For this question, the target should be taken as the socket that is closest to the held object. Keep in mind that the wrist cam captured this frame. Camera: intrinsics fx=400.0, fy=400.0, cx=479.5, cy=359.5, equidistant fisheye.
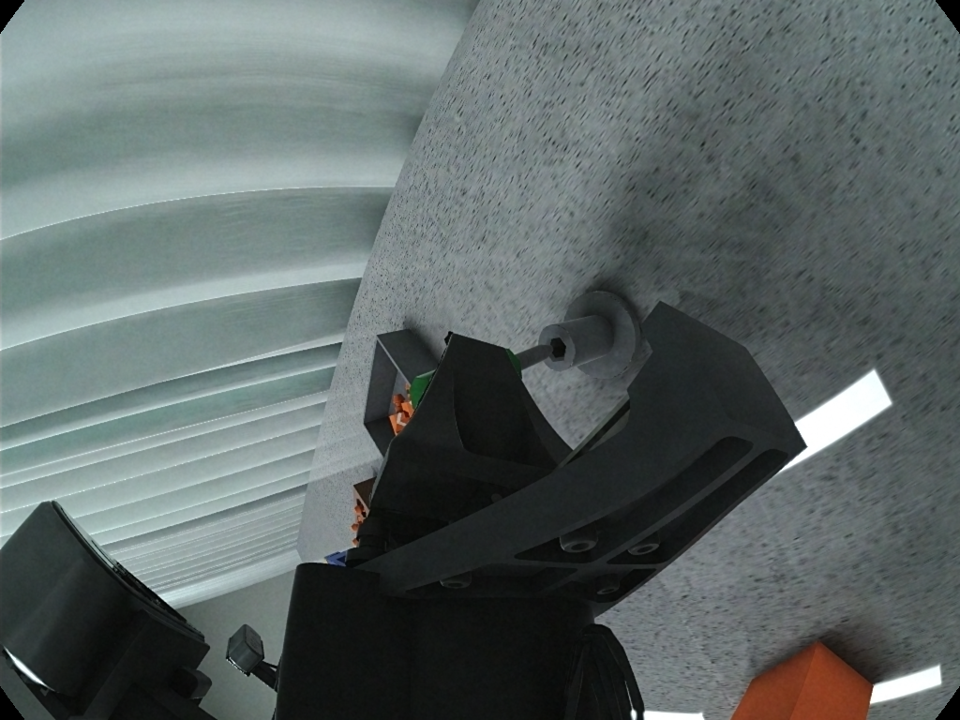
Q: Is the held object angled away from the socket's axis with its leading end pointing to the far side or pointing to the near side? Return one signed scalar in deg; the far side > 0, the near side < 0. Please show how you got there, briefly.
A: If it were straight, the held object would be seen about 42° from end-on
It's seen about 36° from end-on
Its back end leans 42 - 36 = 6° to the near side, so its leading end points to the far side
Answer: 6

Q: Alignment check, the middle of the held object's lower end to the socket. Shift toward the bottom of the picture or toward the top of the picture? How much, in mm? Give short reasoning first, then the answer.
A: Leading end at (550, 348), socket at (555, 348)
Gap along the axis ≈ 5.5 mm
Pushed straight in, it lands at (558, 346)
Its miss has a component of 1.2 px toward the top of the picture
Scale that way ≈ 2.2 px/mm
Offset = 1.2 / 2.2 = 0.5 mm
Answer: Down, 0.5 mm

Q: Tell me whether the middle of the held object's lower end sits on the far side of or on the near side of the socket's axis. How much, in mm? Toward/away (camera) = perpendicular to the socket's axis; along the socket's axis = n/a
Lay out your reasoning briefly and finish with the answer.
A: Leading end at (550, 348), socket at (555, 348)
Gap along the axis ≈ 5.5 mm
Pushed straight in, it lands at (558, 346)
Its miss has a component of 3.2 px to the near side
Scale that way ≈ 1.65 px/mm
Offset = 3.2 / 1.65 = 1.9 mm
Answer: Near side, 1.9 mm

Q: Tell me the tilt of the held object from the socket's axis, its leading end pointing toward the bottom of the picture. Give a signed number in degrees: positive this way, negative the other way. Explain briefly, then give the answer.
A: Leading end at (550, 348)
20 mm back along its center line: (523, 360)
If it were straight, that would be at (519, 357)
The difference has a component of 3.7 px toward the bottom of the picture
At about 2.46 px/mm, that's 3.7 / 2.46 = 1.5 mm
Its back end leans asin(1.5 / 20) = 4° that way, so its leading end points toward the top of the picture
Answer: -4
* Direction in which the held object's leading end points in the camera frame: [0.68, -0.26, 0.69]
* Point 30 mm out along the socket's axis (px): (508, 362)
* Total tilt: 7 degrees
